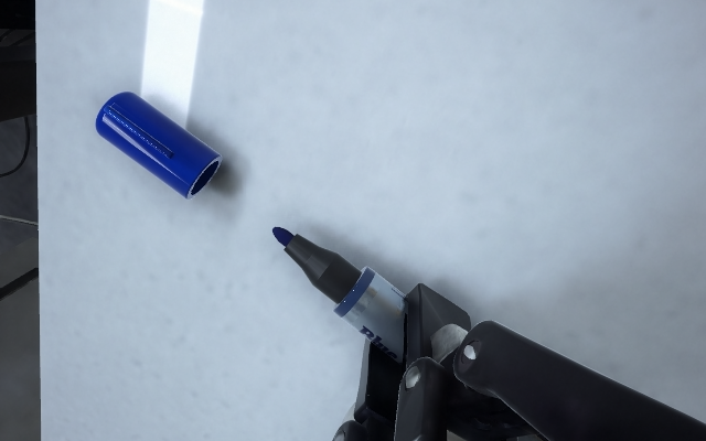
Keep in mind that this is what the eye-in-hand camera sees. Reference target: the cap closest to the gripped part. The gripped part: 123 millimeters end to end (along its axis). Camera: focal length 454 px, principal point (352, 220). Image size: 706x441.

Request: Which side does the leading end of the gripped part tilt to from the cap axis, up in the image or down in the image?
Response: Up

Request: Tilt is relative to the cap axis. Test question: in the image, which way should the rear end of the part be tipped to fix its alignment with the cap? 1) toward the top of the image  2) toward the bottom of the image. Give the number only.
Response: 1

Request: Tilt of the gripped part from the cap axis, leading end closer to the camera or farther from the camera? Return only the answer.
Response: Farther

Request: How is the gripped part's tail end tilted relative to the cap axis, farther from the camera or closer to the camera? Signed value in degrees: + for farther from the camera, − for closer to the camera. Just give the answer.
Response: -4

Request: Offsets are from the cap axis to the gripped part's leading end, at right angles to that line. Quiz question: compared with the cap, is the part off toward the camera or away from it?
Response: Toward it

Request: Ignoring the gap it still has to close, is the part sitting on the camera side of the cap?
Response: Yes
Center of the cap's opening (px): (204, 177)
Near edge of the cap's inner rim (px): (200, 175)
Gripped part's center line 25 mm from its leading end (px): (335, 276)
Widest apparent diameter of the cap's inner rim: 43 px
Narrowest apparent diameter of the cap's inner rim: 9 px
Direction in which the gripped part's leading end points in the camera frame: [-0.78, -0.62, -0.03]
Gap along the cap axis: 27 mm
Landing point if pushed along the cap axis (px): (202, 176)
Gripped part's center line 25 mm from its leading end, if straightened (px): (336, 274)
